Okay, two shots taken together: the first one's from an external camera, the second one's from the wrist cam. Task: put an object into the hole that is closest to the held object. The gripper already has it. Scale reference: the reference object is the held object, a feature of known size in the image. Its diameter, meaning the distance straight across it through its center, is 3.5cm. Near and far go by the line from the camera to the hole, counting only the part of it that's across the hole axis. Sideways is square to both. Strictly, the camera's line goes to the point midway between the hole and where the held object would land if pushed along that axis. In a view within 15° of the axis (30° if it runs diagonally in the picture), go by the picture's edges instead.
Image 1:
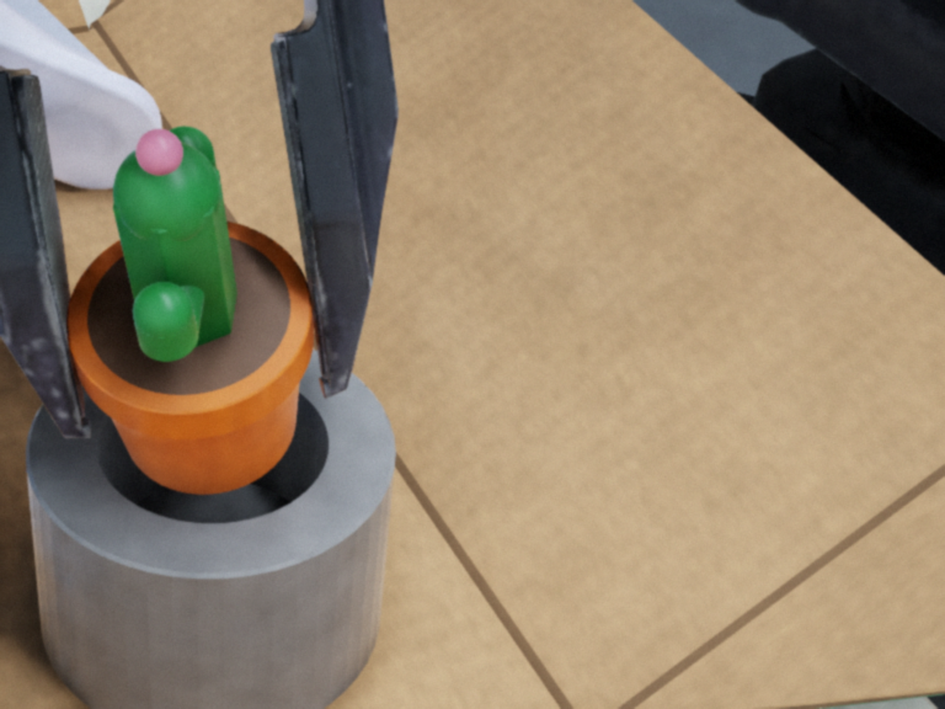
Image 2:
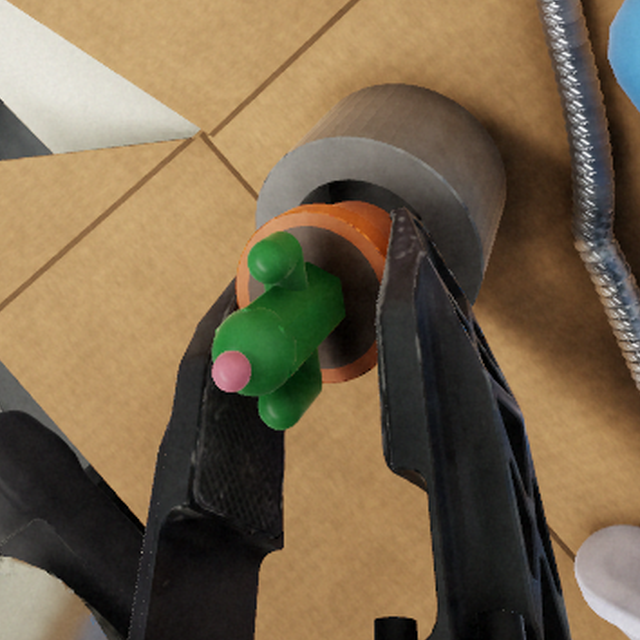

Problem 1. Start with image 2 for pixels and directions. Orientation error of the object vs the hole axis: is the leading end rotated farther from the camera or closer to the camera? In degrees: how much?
14° farther

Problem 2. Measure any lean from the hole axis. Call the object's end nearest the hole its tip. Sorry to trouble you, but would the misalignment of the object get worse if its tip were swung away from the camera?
Yes

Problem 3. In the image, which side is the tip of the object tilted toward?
Right

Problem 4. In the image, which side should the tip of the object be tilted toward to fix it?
Left
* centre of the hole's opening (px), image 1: (213, 441)
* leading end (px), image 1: (210, 420)
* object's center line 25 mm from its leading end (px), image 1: (192, 327)
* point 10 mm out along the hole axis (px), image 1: (213, 393)
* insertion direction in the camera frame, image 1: [-0.10, 0.77, 0.63]
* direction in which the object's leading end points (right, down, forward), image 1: [-0.02, 0.57, 0.82]
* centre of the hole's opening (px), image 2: (361, 247)
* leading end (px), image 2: (358, 256)
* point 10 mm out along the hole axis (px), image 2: (347, 270)
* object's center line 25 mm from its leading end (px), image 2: (320, 291)
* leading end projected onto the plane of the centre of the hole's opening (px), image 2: (363, 247)
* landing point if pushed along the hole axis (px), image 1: (210, 440)

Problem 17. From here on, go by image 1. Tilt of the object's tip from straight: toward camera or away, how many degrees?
Away, 15°

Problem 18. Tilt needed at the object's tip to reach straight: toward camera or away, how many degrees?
Toward, 15°

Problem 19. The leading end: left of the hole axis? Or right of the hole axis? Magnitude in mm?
0.6 mm left
